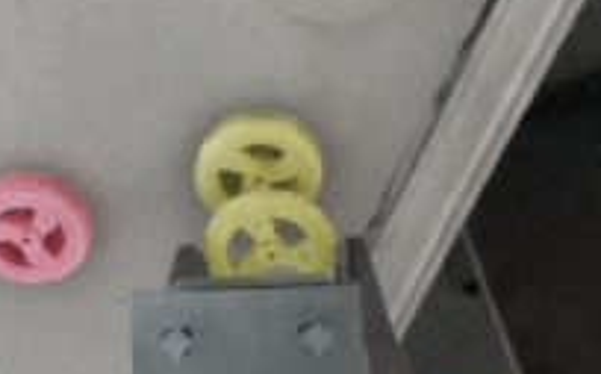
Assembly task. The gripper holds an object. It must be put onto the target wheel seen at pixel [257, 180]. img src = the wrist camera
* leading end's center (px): (269, 242)
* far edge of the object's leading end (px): (272, 295)
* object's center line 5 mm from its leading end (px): (269, 255)
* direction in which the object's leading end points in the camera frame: [0.03, -0.39, 0.92]
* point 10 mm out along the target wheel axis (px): (259, 207)
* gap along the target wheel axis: 10.9 mm
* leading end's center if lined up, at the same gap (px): (259, 210)
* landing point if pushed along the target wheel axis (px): (267, 212)
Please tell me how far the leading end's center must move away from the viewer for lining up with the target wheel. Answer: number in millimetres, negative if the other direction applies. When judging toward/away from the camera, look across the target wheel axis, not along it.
-9.5
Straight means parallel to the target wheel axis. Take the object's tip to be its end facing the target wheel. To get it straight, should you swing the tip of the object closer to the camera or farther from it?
closer
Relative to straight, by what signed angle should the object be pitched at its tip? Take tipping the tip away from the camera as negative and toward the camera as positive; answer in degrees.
+5°
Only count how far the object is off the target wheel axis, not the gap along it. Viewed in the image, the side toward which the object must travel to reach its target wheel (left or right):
Left
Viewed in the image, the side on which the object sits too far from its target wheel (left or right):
Right
